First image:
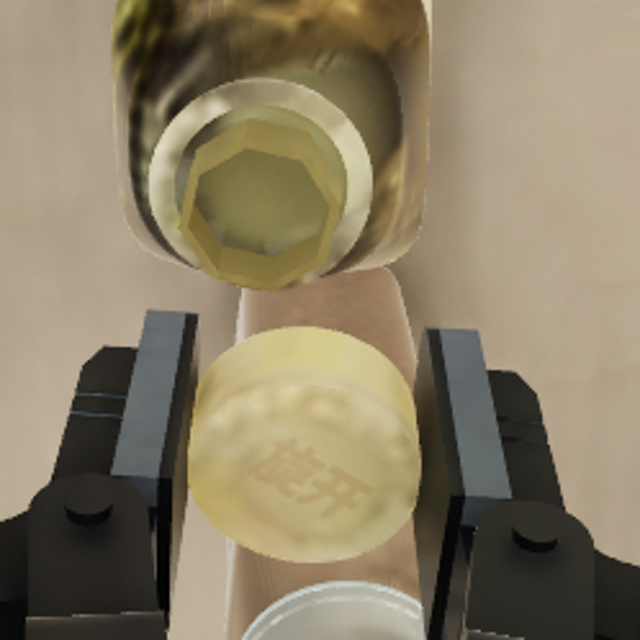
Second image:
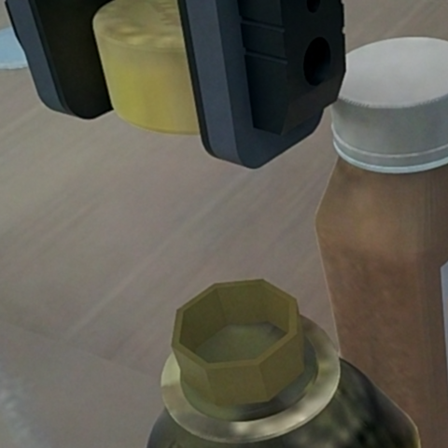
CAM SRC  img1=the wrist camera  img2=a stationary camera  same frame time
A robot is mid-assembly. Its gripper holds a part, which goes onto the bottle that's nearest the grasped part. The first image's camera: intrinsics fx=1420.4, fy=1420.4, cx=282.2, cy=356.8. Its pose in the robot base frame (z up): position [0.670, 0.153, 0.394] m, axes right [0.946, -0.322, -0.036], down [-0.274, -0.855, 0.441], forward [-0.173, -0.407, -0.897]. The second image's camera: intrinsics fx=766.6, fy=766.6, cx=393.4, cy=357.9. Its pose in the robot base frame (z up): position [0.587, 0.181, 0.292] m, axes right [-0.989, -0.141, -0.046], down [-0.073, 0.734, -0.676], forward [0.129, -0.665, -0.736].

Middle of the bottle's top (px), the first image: [258, 217]
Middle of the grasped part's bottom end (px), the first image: [302, 415]
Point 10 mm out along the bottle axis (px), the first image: [255, 241]
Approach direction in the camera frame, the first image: [0.04, -0.44, 0.90]
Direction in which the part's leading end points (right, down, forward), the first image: [0.04, -0.56, 0.83]
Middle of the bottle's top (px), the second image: [235, 321]
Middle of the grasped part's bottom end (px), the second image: [204, 101]
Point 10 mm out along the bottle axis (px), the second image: [224, 281]
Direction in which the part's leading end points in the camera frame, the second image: [-0.02, 0.76, 0.65]
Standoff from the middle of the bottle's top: 36.0 mm
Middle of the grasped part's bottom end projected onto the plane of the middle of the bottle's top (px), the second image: [245, 265]
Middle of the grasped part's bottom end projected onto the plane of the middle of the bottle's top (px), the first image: [308, 304]
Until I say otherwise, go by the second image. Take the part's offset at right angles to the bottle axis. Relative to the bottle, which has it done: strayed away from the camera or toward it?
away
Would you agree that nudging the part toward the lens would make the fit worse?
No
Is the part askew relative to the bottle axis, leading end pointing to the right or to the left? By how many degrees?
Left, 6°
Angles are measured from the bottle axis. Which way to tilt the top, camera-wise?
Toward the camera.
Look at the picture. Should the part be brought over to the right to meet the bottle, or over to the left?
left
